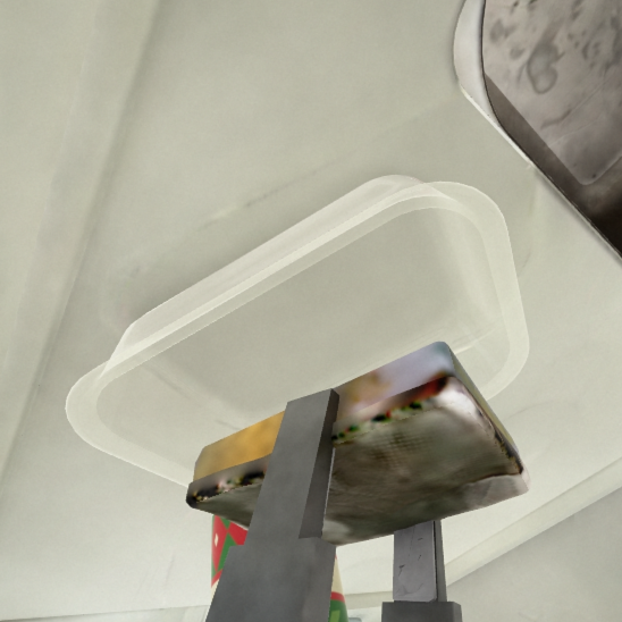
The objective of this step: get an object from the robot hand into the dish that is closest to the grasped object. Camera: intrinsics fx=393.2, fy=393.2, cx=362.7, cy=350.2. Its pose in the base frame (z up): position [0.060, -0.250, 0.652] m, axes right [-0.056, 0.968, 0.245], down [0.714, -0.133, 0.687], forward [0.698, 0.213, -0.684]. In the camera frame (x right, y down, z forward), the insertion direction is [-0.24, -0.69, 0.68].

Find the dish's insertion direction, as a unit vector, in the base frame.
[0.00, 0.00, -1.00]

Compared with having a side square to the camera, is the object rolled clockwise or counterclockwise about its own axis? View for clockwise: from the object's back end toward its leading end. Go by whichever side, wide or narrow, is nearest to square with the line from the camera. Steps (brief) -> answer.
Across its leading end, its midline runs from [261, 478] to [485, 394]
Square to the camera, that would run from [230, 449] to [489, 433]
So it's rolled about 30° counterclockwise
=> counterclockwise

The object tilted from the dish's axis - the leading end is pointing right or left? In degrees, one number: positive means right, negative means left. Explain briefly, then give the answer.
Leading end at [360, 441]
20 mm back along its center line: [364, 496]
If it were straight, that would be at [376, 494]
The difference has a component of 12.1 px left
At about 3.16 px/mm, that's 12.1 / 3.16 = 3.8 mm
Its back end leans asin(3.8 / 20) = 11° that way, so its leading end points right
=> +11

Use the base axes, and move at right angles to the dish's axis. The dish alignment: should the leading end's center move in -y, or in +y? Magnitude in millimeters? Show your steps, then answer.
Move right ≈ -7.6 mm, along [-0.17, 0.99, 0.00]
Move away from the camera ≈ 14.5 mm, along [0.99, 0.17, 0.00]
y: -7.6 × 0.99 + 14.5 × 0.17 = -5.1 mm
=> 5.1 mm -y

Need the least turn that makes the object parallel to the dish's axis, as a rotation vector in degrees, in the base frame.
[-11, -1, 0]

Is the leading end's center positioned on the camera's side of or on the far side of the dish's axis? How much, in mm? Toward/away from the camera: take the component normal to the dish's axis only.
14.5 mm to the camera's side

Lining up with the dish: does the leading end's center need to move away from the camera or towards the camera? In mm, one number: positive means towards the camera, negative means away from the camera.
-14.5

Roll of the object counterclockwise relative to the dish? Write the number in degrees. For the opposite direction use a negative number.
+6

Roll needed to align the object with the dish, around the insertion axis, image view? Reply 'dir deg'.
cw 6

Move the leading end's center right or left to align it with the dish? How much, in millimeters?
7.6 mm left
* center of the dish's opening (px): [328, 393]
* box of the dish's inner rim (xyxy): [87, 208, 518, 498]
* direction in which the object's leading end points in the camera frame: [-0.05, -0.71, 0.70]
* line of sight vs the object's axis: 59 deg
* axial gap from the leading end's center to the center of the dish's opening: 36.0 mm
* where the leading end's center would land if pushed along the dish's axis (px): [340, 367]
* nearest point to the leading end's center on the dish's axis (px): [346, 466]
